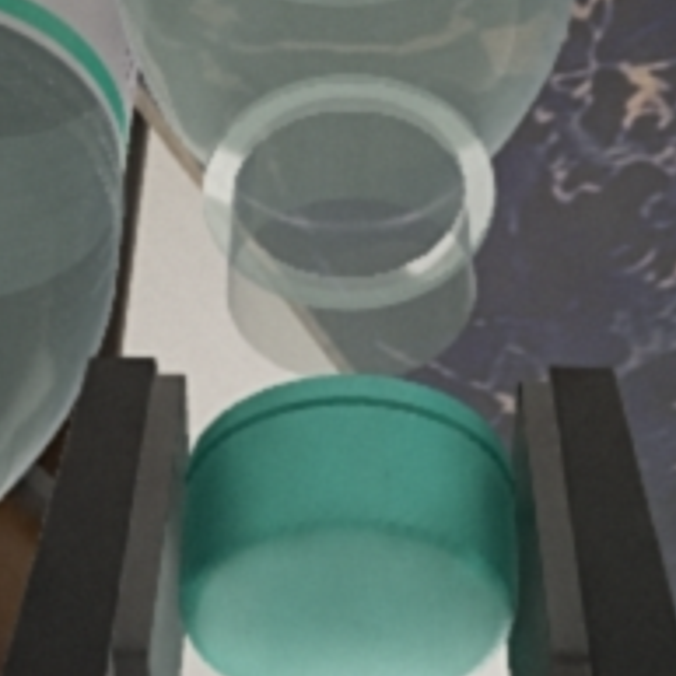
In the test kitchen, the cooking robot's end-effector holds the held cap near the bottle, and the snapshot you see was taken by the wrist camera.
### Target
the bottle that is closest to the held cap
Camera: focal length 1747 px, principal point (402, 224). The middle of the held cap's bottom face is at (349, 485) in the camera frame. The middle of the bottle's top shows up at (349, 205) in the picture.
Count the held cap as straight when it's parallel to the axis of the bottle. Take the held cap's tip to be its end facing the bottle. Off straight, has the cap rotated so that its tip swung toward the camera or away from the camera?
Toward the camera

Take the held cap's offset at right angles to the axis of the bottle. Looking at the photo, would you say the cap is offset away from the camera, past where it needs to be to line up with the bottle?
Yes

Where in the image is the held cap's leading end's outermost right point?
(513, 483)

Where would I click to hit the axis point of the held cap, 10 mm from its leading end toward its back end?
(348, 565)

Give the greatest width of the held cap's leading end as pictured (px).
328

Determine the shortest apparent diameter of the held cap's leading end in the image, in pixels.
208

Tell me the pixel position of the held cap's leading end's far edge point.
(351, 583)

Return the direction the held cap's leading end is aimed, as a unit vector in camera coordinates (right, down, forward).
[-0.02, -0.68, 0.74]

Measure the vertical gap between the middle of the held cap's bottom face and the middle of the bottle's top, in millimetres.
28.2

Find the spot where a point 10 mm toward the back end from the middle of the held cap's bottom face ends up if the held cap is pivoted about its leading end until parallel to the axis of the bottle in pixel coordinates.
(350, 562)

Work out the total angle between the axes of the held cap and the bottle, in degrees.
3
